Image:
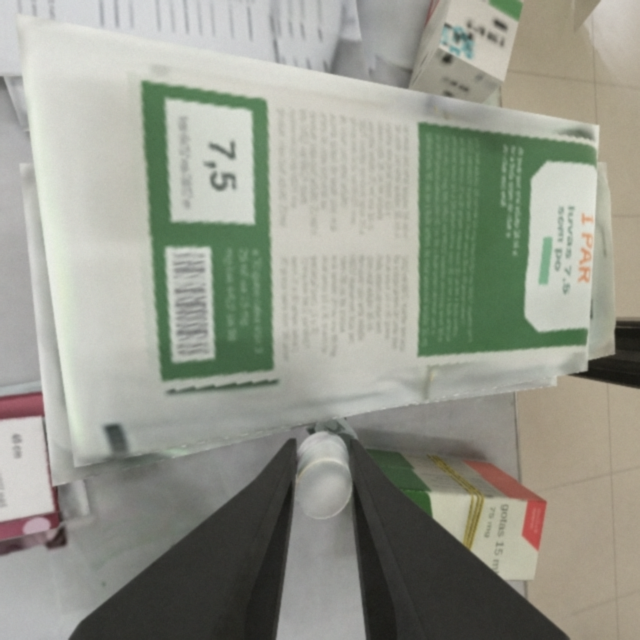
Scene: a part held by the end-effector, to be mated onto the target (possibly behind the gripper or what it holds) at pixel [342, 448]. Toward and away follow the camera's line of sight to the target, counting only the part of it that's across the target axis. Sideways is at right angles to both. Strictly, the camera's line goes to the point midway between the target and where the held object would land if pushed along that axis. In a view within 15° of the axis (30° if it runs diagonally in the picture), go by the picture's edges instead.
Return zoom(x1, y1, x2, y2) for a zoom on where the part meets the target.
zoom(260, 410, 380, 530)
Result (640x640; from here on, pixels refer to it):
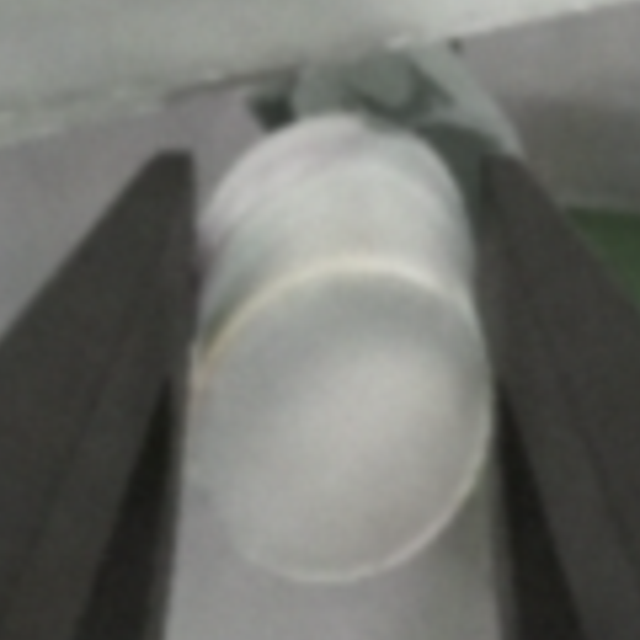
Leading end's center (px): [329, 247]
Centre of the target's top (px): [441, 206]
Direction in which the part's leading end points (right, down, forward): [-0.02, 0.16, 0.99]
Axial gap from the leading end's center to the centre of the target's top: 4 mm
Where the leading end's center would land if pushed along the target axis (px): [320, 222]
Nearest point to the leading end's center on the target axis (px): [454, 229]
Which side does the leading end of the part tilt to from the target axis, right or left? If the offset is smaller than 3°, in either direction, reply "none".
Right
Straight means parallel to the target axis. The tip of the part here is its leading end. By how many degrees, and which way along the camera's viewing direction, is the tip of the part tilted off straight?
13° away from the camera
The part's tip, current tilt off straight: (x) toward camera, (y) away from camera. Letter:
y
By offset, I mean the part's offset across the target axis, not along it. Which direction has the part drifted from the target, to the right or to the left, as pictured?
It has drifted to the left.
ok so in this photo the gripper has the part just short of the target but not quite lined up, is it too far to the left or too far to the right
too far to the left
